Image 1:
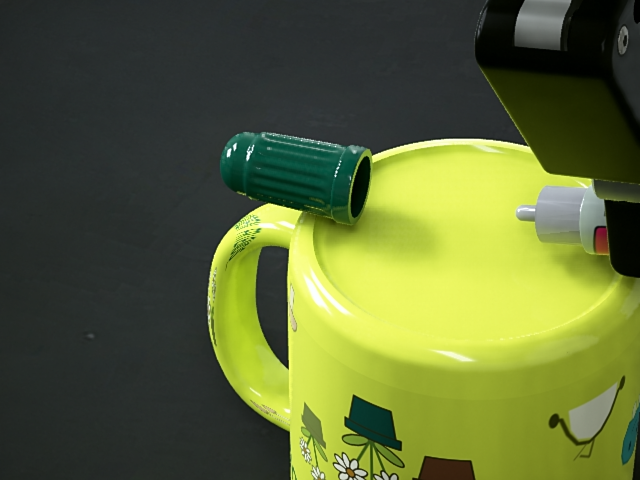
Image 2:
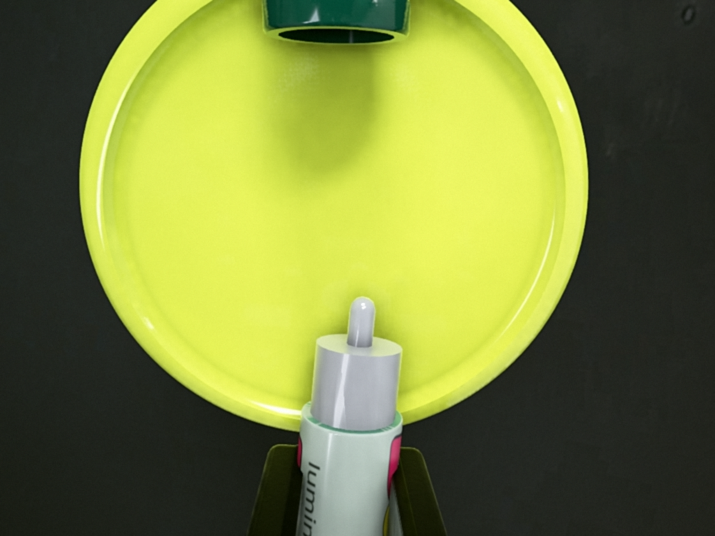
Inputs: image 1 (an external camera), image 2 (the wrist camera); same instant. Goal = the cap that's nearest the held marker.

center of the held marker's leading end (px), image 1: (515, 212)
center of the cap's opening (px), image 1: (360, 186)
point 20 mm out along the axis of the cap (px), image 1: (442, 203)
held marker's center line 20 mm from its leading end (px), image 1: (596, 217)
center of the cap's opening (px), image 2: (336, 36)
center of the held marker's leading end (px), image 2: (363, 296)
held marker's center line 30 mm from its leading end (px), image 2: (347, 481)
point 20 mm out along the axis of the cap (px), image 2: (336, 191)
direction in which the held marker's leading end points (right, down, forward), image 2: [0.09, -0.99, -0.09]
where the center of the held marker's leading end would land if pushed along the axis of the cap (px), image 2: (369, 39)
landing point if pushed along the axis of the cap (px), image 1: (366, 181)
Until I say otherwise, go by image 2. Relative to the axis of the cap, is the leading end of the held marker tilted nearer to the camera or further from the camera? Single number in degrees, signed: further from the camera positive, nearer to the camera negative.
14
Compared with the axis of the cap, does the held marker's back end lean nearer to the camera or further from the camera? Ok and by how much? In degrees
nearer, 14°
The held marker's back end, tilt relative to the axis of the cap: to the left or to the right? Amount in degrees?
left, 4°
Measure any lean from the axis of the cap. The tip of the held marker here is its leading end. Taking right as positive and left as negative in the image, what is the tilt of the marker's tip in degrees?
4°
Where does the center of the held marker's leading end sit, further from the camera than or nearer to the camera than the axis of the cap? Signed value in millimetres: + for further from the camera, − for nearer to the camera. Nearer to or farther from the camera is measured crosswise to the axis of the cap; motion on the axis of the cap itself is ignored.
1.7
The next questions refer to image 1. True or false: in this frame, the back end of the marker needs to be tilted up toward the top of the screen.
False
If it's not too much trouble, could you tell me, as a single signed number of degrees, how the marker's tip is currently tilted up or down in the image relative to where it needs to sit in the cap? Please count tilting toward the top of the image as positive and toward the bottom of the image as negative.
-8°
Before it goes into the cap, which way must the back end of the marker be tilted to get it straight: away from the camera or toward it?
The back end must be tilted 12° away from the camera.
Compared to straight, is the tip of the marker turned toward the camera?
No
